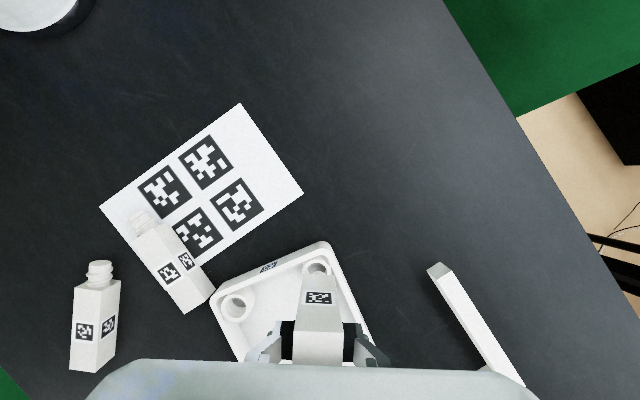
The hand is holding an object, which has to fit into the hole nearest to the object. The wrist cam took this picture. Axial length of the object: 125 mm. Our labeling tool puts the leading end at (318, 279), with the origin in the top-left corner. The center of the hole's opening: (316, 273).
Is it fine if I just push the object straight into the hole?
No. Tilt the object's rear end 3° to the far side, pivoting on its leading end. Move the object 2 mm left and 3 mm to the near side. Then guide it straight in.
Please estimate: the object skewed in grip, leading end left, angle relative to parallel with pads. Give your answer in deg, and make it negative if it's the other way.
0
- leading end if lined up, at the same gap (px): (316, 277)
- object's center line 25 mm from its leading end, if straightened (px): (318, 290)
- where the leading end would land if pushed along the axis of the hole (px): (318, 276)
